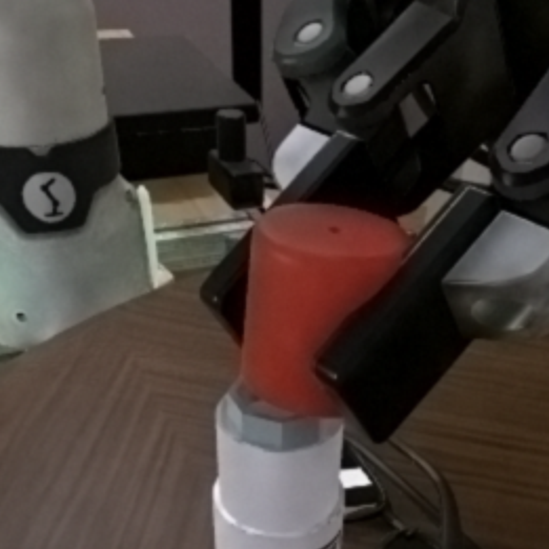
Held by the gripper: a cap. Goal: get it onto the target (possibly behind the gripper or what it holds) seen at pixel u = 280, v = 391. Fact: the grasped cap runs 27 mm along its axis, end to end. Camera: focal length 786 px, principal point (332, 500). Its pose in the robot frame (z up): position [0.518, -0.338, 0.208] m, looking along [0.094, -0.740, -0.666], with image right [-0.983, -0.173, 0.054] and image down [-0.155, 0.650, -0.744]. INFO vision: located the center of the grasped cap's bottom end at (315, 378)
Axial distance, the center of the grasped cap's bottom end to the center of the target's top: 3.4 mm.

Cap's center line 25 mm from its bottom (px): (335, 238)
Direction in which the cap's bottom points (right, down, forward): [-0.14, 0.78, 0.61]
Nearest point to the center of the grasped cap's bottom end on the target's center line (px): (280, 375)
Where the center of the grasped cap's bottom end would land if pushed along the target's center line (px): (315, 393)
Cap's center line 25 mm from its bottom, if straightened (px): (322, 241)
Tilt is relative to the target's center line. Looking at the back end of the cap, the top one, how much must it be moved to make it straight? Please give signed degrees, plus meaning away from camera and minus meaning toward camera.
-3°
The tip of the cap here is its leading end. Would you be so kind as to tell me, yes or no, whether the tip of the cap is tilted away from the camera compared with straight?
No
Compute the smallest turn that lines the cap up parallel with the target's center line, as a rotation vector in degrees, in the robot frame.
[-4, 4, 0]
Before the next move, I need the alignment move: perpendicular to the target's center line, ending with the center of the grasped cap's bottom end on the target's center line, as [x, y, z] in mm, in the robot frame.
[6.2, 0.9, 0.0]
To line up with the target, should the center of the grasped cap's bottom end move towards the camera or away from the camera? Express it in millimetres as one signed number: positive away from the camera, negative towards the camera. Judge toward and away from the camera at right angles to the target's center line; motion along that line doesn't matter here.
+0.3
